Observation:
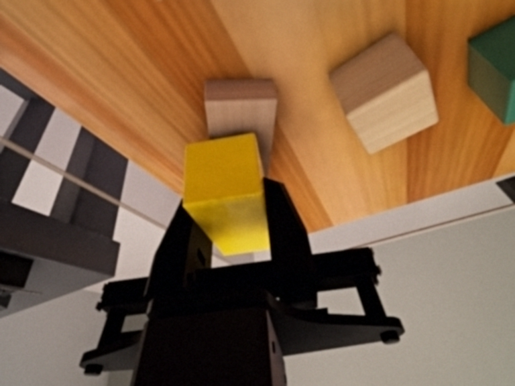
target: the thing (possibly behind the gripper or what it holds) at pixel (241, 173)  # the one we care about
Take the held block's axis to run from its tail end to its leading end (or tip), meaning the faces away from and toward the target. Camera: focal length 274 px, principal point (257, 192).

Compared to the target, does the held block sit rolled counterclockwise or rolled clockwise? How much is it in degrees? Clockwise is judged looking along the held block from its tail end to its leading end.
11 degrees counterclockwise
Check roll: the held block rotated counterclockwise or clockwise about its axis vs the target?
counterclockwise
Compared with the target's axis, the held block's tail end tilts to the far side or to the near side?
far side
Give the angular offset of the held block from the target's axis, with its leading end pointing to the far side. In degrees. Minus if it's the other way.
-4
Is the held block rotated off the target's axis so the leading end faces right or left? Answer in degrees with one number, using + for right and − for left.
1
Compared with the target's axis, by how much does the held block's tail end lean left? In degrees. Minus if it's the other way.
1
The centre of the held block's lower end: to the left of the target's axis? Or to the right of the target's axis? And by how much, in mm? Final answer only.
3.8 mm left
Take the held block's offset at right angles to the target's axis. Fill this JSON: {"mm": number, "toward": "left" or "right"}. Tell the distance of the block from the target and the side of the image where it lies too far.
{"mm": 3.8, "toward": "left"}
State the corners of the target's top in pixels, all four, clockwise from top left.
(203, 101), (278, 98), (264, 214), (219, 217)
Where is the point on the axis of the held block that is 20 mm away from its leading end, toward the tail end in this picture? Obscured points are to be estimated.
(237, 212)
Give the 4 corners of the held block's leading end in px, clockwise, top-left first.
(184, 143), (254, 131), (269, 201), (221, 208)
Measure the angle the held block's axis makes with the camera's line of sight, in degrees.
56
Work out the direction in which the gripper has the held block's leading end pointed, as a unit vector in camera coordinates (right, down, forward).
[-0.10, -0.86, 0.51]
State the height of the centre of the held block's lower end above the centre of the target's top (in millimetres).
2.9
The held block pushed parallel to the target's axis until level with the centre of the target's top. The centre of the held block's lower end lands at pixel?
(234, 173)
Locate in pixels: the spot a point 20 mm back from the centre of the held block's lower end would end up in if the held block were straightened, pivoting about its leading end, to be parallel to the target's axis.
(237, 210)
